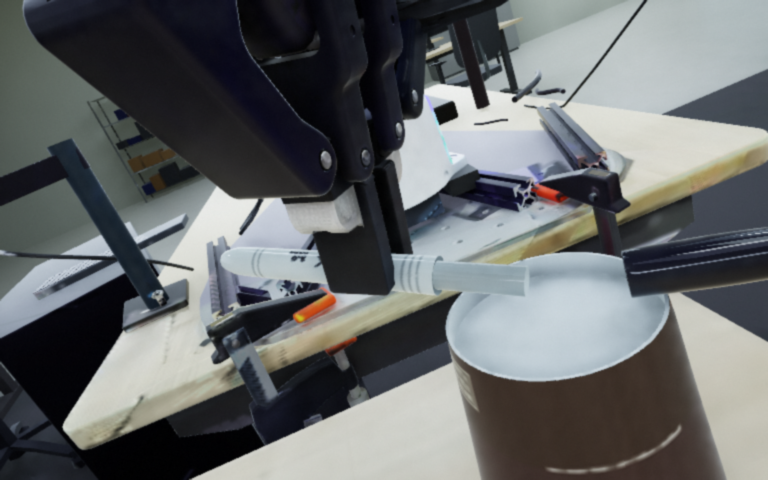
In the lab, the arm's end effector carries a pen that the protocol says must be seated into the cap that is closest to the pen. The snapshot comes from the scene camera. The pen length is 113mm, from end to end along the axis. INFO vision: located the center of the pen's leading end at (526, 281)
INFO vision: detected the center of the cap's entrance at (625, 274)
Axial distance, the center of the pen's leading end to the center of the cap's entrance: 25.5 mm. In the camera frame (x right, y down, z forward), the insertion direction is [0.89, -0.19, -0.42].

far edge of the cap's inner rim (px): (625, 274)
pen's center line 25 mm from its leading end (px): (443, 275)
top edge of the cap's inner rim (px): (621, 254)
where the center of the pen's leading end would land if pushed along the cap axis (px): (624, 266)
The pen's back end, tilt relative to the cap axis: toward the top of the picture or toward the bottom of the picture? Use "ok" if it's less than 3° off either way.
up
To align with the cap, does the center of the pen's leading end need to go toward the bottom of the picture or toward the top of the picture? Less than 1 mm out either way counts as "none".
down
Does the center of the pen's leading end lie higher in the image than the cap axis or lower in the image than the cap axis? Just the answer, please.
higher
